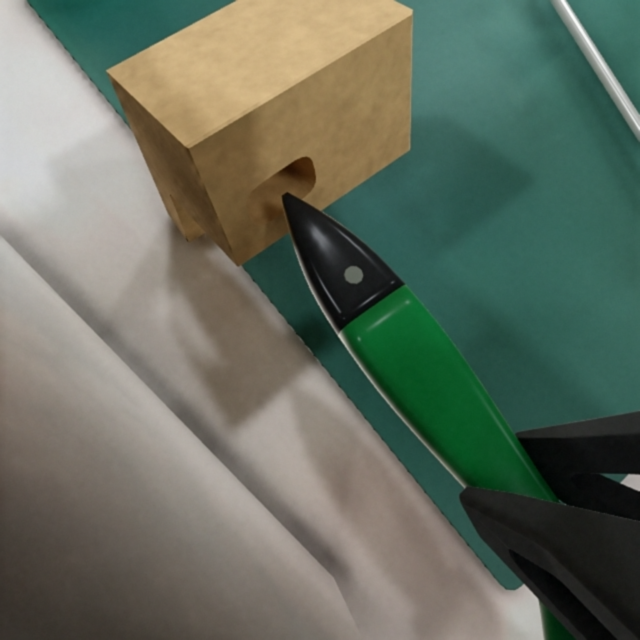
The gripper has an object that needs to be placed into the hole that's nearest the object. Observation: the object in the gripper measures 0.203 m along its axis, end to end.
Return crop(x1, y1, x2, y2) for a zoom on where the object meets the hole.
crop(210, 160, 490, 440)
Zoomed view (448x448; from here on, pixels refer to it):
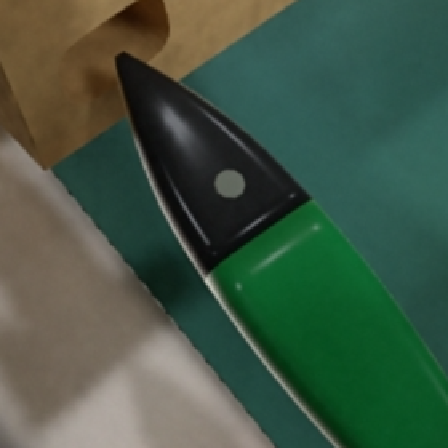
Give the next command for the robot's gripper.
Tilt the object's rear end 10 deg up in the image and 18 deg toward the camera, pivoting on its leading end. Then push it straight in.
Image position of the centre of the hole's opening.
(115, 50)
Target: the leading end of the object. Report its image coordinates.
(119, 58)
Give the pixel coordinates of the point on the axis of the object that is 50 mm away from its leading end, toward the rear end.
(306, 301)
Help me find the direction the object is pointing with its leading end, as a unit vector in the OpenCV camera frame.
[-0.59, -0.79, 0.17]
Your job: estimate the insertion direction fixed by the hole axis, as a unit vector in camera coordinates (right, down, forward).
[-0.61, -0.63, 0.48]
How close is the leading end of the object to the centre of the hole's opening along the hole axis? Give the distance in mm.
1.4 mm
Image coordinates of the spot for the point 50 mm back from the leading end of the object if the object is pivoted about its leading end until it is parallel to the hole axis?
(333, 248)
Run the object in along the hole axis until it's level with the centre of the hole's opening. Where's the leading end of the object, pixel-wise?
(114, 53)
